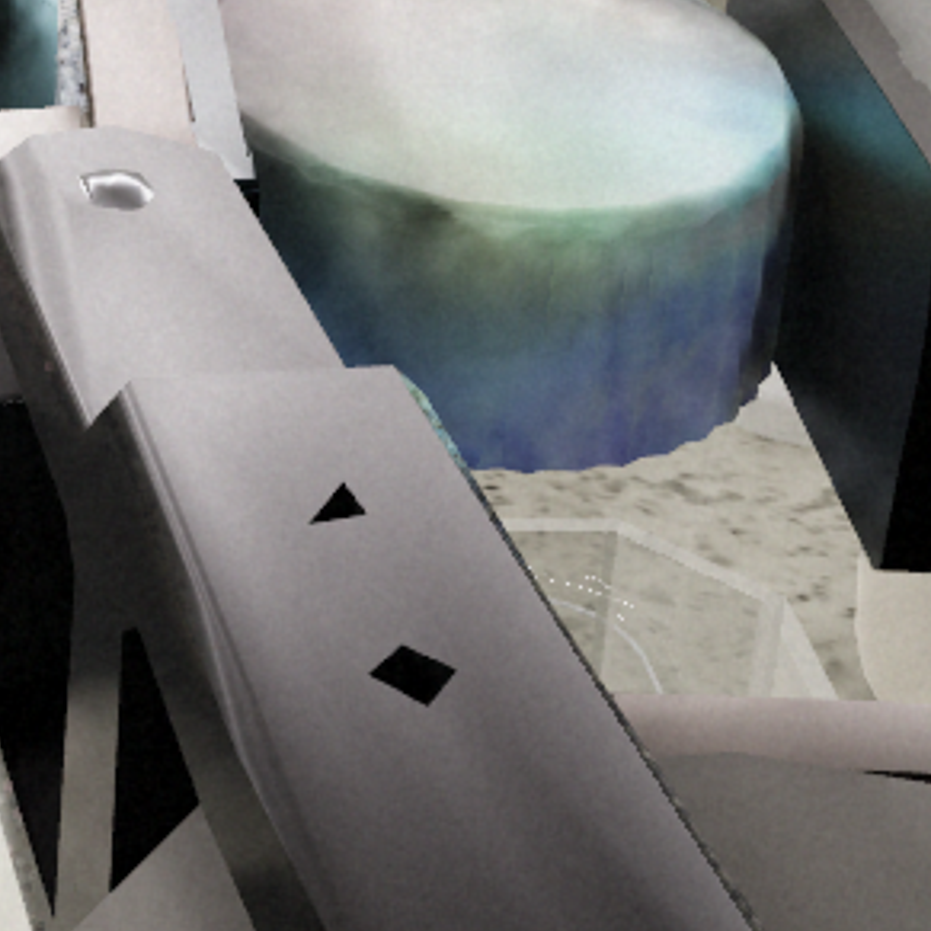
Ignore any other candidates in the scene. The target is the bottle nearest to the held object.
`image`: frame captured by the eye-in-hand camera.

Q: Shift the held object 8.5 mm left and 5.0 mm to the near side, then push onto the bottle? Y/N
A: No. That move goes the wrong way. Swing the held object's top 3.9° to the far side, pivoting on its bottom. Move the held object 8.5 mm right and 5.0 mm to the near side. Then guide it straight on.
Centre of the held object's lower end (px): [466, 295]
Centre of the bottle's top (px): [582, 650]
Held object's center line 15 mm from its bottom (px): [495, 62]
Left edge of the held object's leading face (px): [170, 246]
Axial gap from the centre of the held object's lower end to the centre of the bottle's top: 18.6 mm
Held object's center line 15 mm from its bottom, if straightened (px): [489, 54]
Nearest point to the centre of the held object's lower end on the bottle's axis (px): [616, 362]
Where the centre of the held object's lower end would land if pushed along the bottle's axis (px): [438, 575]
